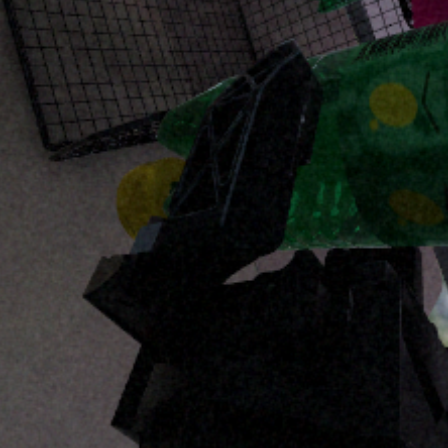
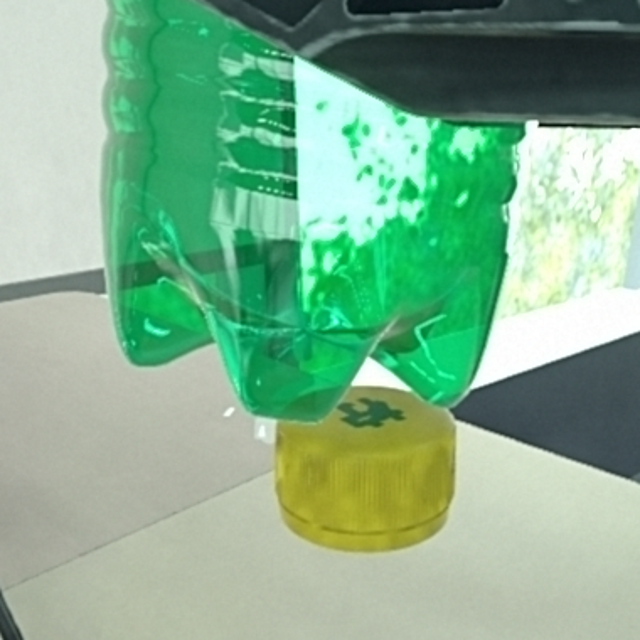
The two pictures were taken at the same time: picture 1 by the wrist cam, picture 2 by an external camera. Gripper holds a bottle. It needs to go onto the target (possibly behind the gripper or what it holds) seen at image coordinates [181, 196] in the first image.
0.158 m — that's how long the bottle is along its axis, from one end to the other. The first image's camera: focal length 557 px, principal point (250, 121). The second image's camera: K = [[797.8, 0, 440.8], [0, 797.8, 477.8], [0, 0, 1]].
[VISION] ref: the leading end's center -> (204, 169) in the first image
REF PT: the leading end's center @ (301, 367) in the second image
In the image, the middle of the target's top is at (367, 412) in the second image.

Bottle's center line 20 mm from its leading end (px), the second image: (314, 237)
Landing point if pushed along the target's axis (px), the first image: (190, 173)
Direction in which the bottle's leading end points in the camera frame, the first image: [-0.80, 0.16, 0.58]
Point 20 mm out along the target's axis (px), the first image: (224, 183)
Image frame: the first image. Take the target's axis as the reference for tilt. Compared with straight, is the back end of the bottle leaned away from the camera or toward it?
Toward the camera
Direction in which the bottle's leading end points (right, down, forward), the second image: [-0.16, 0.90, 0.40]
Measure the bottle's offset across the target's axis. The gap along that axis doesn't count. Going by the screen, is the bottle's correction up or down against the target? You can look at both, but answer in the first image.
The correction is down on the screen.
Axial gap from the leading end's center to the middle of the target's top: 6.7 mm
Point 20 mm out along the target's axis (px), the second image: (370, 289)
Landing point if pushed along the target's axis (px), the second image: (302, 407)
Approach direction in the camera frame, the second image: [-0.06, 0.88, 0.46]
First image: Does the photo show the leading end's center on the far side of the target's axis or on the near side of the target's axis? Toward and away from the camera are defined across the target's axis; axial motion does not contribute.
Far side
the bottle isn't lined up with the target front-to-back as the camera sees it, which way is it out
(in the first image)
back, away from the camera
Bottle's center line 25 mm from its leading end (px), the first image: (261, 161)
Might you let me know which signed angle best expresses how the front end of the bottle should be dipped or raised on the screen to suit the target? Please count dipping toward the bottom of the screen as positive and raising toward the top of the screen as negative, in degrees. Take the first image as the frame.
+7°
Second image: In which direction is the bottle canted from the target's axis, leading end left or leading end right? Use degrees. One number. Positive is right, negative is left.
-6
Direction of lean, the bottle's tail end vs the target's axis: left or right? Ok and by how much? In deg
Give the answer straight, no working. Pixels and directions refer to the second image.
Right, 6 deg
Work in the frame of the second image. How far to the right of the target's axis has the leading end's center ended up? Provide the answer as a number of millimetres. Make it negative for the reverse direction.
-10.4
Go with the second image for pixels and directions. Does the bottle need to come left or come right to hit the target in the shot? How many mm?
Right, 10.4 mm
